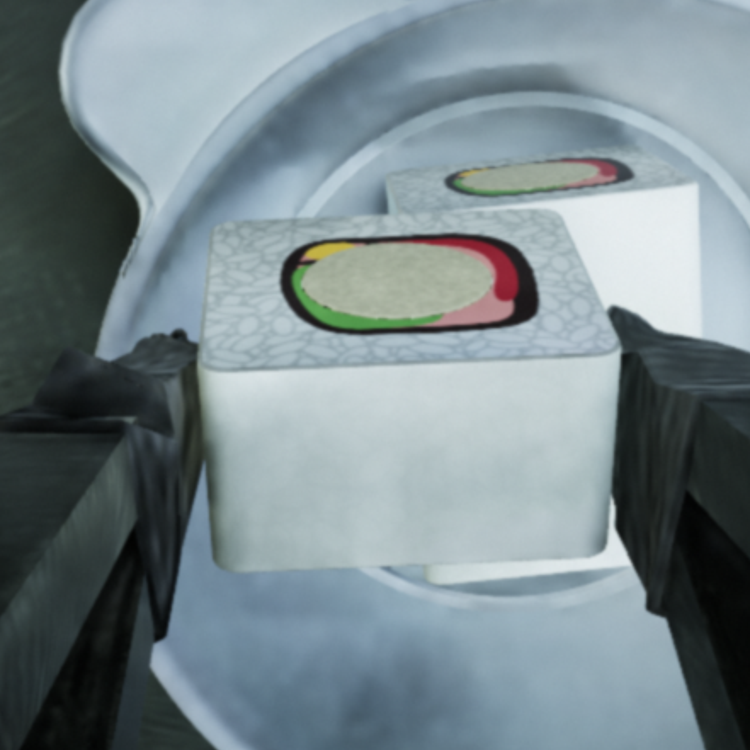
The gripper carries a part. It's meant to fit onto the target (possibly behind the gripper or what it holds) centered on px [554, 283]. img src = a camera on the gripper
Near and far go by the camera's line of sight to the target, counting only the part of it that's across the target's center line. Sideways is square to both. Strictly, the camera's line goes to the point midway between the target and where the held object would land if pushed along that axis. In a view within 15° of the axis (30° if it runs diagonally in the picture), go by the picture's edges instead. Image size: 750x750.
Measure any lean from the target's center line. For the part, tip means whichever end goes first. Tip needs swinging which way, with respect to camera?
Away from the camera.

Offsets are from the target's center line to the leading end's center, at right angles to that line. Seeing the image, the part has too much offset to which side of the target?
The left

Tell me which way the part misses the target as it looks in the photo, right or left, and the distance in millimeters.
Left, 21.6 millimeters
